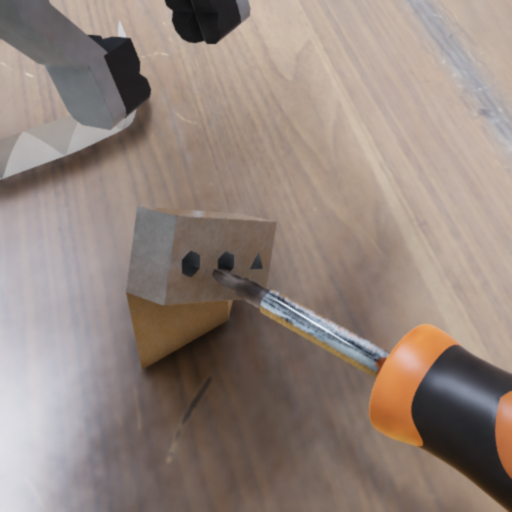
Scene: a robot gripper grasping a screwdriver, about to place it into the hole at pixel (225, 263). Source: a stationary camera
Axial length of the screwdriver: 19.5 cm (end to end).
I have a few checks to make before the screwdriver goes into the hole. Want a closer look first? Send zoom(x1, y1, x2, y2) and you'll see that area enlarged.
zoom(150, 230, 300, 380)
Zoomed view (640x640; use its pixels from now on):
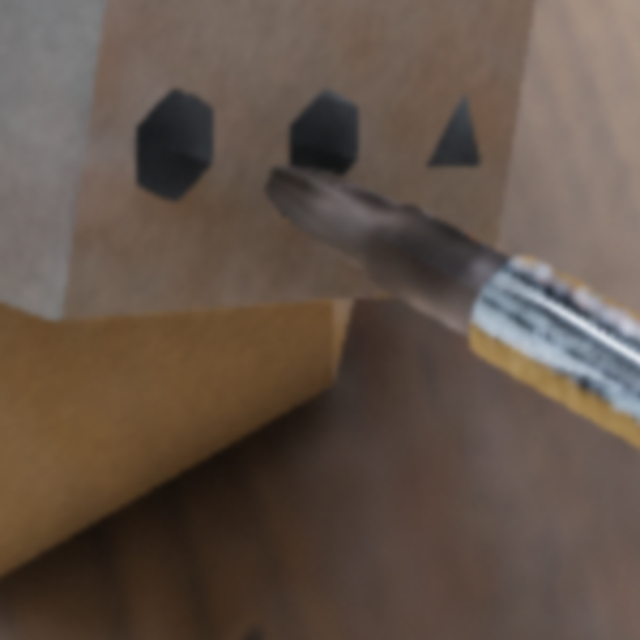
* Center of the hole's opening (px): (324, 143)
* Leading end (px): (275, 177)
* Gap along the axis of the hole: 0.43 cm
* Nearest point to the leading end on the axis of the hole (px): (362, 154)
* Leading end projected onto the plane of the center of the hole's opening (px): (236, 166)
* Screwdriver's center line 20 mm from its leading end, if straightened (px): (468, 234)

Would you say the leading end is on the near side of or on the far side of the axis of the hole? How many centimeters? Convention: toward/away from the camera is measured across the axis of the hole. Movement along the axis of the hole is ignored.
0.95 cm to the near side

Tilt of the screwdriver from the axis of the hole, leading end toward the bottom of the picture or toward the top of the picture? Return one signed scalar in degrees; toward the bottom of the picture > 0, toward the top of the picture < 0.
-10

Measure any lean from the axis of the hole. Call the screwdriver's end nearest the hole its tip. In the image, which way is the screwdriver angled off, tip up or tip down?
Tip up

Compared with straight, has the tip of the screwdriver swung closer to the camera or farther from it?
closer
